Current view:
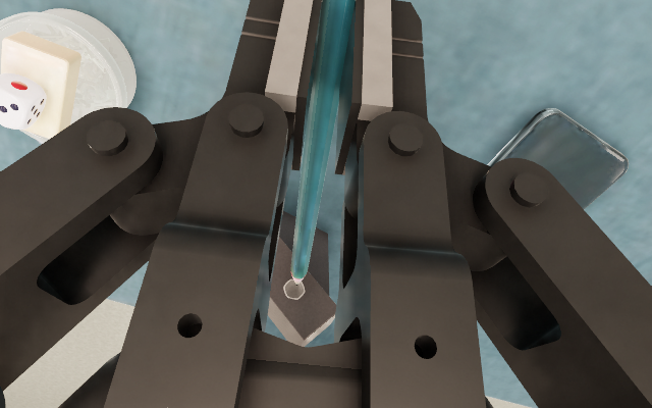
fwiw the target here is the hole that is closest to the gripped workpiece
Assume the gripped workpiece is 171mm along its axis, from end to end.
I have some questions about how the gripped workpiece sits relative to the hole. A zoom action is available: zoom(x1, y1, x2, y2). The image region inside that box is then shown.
zoom(250, 210, 360, 320)
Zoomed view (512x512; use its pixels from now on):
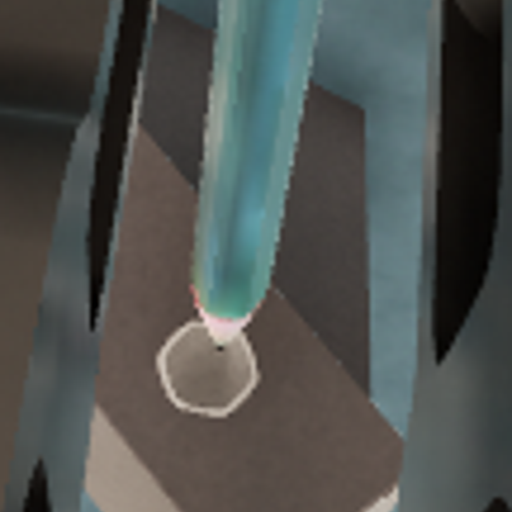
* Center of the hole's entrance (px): (208, 367)
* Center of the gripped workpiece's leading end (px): (220, 348)
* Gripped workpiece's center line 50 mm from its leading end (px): (254, 116)
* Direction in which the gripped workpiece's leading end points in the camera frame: [-0.11, 0.53, 0.84]
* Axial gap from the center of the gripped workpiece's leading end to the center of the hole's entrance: 5.8 mm
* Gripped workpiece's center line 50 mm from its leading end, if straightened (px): (291, 142)
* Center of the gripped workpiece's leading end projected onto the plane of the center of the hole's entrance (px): (213, 367)

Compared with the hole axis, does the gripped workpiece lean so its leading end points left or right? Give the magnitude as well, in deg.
Right, 4 degrees

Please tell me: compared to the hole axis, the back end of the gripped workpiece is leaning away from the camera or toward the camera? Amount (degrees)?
Away, 1 degree

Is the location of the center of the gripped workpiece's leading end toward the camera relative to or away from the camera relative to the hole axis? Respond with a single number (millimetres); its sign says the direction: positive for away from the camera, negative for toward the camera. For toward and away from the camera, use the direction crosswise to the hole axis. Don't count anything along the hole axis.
0.3
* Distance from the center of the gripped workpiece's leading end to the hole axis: 0.6 mm
